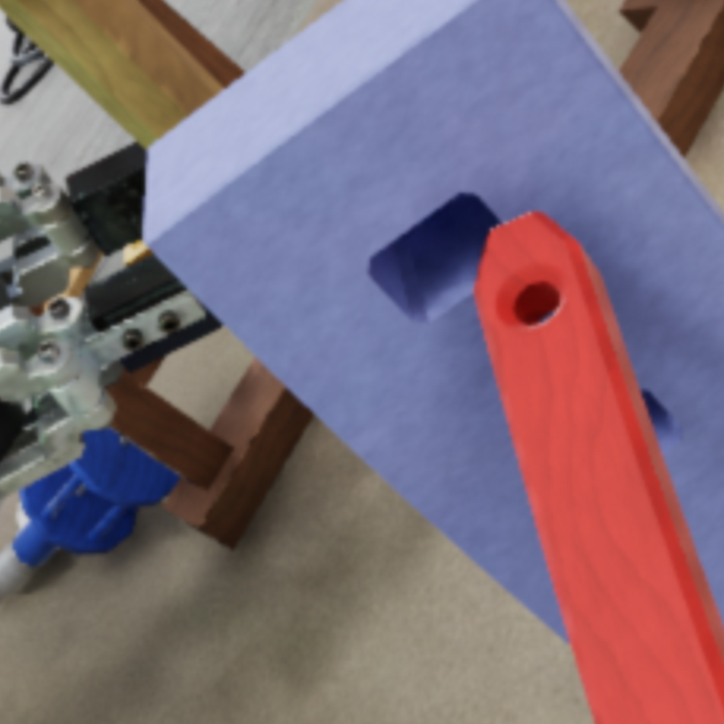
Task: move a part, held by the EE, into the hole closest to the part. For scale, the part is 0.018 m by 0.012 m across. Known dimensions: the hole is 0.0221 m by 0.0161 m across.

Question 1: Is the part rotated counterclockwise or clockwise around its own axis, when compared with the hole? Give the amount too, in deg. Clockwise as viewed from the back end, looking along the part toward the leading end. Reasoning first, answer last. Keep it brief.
Across its leading end, its midline runs from [494, 249] to [552, 222]
Matched to the hole, that would run from [496, 251] to [550, 220]
So it's rolled about 7° clockwise
Answer: 7° clockwise
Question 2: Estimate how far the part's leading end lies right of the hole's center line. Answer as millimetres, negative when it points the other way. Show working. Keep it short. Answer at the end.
Leading end at [523, 235], hole at [444, 259]
Gap along the axis ≈ 4.0 mm
Pushed straight in, it lands at [518, 223]
Its miss has a component of 82.1 px right
Scale that way ≈ 6.21 px/mm
Offset = 82.1 / 6.21 = 13.2 mm
Answer: +13.2
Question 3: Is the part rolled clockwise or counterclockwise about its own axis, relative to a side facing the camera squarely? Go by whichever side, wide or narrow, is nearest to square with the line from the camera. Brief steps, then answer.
Across its leading end, its midline runs from [494, 249] to [552, 222]
Square to the camera, that would run from [492, 244] to [554, 226]
So it's rolled about 14° counterclockwise
Answer: counterclockwise
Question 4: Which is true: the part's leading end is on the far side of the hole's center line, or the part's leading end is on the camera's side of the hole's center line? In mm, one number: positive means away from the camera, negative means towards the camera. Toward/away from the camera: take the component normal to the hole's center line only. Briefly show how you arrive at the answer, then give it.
Leading end at [523, 235], hole at [444, 259]
Gap along the axis ≈ 4.0 mm
Pushed straight in, it lands at [518, 223]
Its miss has a component of 9.5 px towards the camera
Scale that way ≈ 5.38 px/mm
Offset = 9.5 / 5.38 = 1.8 mm
Answer: -1.8
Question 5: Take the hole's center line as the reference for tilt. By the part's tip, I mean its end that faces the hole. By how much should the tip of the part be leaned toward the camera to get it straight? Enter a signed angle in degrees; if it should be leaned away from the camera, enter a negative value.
-17°
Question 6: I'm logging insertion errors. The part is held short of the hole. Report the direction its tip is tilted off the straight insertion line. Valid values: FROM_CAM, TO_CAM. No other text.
TO_CAM
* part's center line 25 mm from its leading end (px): [559, 357]
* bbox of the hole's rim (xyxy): [359, 185, 527, 330]
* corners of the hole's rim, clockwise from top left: [359, 265], [469, 185], [527, 253], [420, 330]
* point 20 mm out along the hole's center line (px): [464, 325]
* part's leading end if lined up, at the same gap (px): [448, 271]
